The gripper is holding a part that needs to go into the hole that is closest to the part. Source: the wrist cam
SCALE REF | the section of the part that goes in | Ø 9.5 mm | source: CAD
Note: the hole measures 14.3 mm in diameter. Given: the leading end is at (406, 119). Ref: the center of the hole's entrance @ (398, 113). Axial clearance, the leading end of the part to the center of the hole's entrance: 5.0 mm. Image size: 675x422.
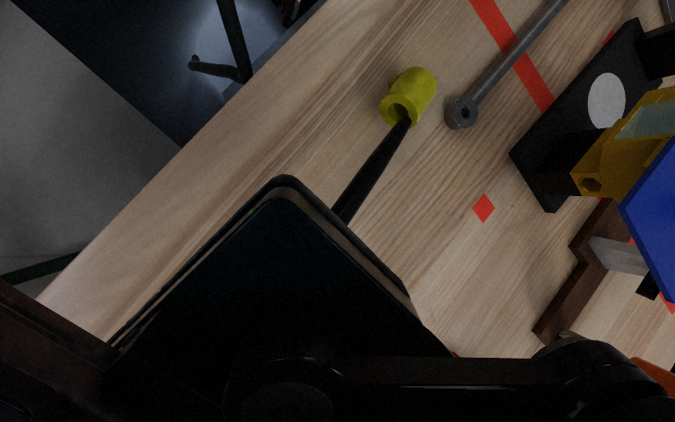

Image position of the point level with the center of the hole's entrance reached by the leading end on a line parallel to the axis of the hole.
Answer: (410, 114)
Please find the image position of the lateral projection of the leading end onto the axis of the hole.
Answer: (394, 117)
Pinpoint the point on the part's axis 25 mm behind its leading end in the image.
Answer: (390, 143)
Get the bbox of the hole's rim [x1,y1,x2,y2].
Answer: [387, 103, 408, 122]
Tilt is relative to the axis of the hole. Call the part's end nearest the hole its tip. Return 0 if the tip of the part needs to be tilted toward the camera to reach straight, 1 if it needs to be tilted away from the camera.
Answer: 0
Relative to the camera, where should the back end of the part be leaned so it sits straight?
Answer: Away from the camera
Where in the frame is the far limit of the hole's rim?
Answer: (393, 119)
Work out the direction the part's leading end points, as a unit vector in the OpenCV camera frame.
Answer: [0.50, -0.71, 0.50]
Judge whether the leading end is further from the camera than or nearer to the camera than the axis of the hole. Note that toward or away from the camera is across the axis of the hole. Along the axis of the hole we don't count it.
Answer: Nearer
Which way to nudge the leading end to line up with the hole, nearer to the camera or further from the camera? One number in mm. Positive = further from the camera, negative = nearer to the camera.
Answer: 4.5
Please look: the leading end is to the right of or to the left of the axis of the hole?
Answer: Right
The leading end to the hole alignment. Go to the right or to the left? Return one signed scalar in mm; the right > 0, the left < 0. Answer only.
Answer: -7.1
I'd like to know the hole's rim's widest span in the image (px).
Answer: 22 px
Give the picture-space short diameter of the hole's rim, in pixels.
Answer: 17 px
